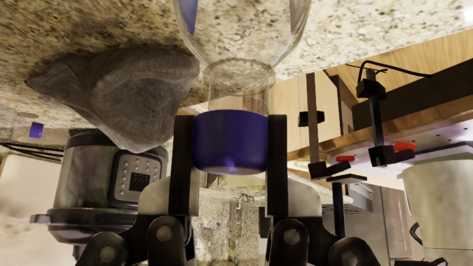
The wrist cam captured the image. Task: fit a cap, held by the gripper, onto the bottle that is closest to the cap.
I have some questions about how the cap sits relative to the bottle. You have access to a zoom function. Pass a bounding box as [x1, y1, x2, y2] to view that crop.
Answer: [170, 60, 320, 210]
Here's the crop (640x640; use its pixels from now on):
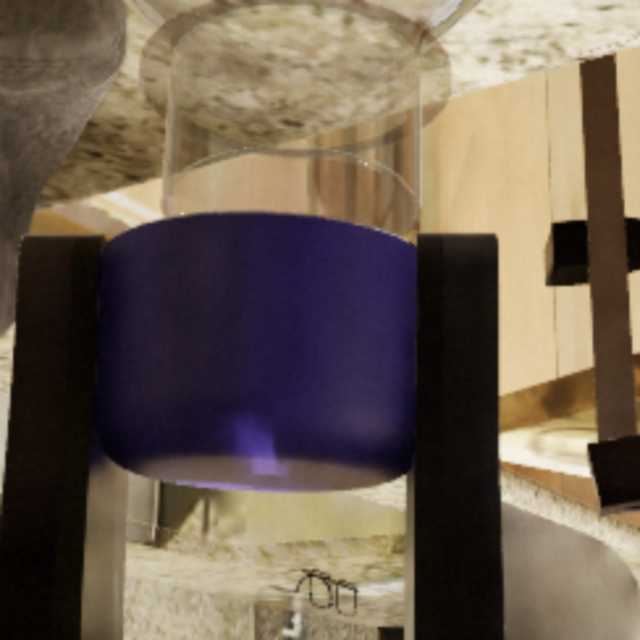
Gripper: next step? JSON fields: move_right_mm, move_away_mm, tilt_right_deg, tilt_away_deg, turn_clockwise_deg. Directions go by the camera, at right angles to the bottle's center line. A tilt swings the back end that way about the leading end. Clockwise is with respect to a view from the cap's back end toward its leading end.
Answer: {"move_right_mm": 1.9, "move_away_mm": 2.5, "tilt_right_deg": 1, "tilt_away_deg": -4, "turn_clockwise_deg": 0}
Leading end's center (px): (268, 263)
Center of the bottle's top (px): (290, 213)
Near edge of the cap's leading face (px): (268, 208)
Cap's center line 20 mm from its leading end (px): (258, 474)
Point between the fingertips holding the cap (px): (264, 262)
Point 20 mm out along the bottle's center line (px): (284, 411)
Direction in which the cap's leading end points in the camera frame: [0.04, -0.97, 0.26]
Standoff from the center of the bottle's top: 6.3 mm
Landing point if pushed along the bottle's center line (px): (270, 202)
